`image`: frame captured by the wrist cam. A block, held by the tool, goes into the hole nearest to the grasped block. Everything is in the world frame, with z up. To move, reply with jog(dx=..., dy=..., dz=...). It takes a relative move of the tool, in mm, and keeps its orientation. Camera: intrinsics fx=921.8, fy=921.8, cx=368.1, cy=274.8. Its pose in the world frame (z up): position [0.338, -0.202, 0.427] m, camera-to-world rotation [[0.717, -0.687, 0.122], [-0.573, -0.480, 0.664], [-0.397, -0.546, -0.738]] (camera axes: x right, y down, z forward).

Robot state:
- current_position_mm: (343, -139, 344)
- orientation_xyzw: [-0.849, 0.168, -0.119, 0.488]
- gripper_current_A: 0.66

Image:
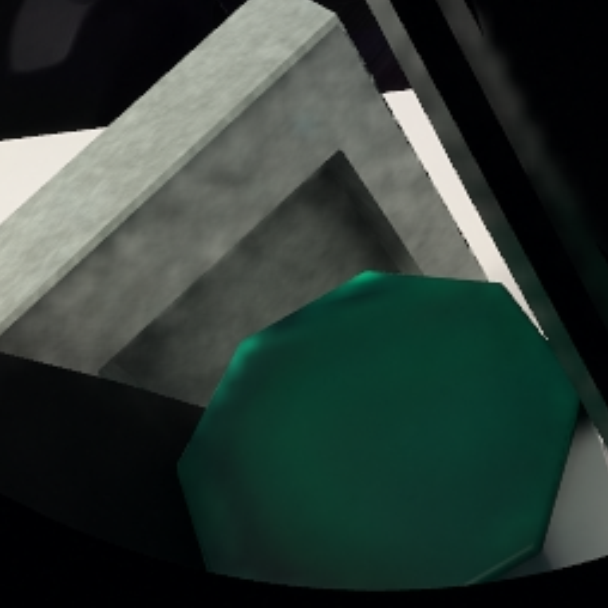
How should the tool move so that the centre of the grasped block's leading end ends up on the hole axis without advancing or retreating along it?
jog(dx=-1, dy=0, dz=0)

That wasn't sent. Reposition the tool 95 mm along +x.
jog(dx=95, dy=0, dz=0)

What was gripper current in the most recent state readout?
0.66 A
